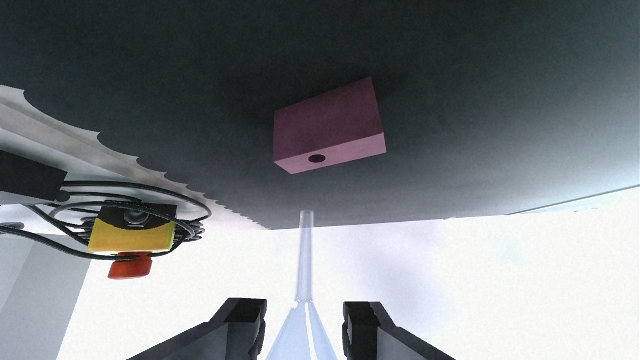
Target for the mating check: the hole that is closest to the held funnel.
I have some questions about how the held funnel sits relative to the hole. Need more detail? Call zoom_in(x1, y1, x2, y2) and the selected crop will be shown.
zoom_in(180, 110, 380, 310)
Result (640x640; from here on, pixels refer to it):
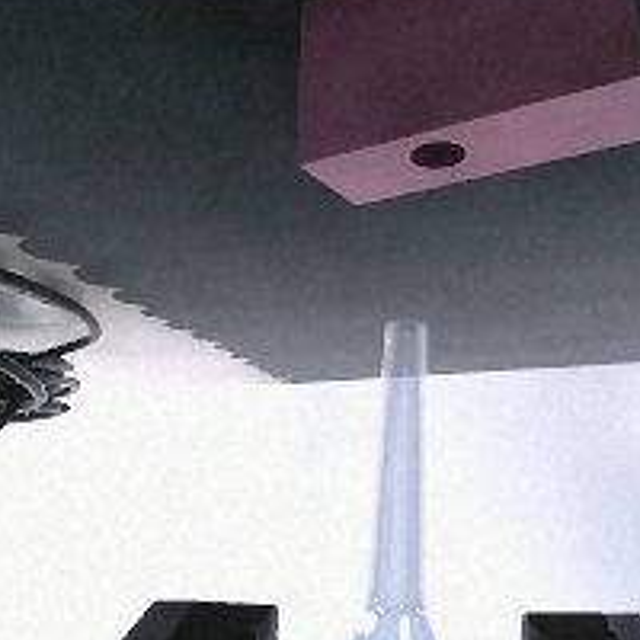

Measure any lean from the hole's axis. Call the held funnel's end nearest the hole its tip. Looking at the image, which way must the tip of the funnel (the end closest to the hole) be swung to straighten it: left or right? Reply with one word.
left

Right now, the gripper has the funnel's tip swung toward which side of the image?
Right

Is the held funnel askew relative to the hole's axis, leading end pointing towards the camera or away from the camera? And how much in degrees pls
10° away

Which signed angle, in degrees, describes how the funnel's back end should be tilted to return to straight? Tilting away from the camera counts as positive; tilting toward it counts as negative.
+10°

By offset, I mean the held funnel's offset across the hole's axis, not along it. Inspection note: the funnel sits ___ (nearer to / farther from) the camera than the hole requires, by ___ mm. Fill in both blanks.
Nearer to, 8.2 mm

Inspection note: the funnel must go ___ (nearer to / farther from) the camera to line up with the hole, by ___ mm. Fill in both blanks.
Farther from, 8.2 mm
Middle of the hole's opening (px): (438, 155)
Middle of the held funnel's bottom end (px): (406, 325)
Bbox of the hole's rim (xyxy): [409, 141, 465, 168]
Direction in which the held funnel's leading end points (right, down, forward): [0.00, -0.85, 0.53]
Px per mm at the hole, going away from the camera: 2.6

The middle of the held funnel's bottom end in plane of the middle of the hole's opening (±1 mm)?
No
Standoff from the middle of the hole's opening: 33.2 mm
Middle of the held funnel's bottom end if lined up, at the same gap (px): (449, 334)
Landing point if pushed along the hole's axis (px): (399, 134)
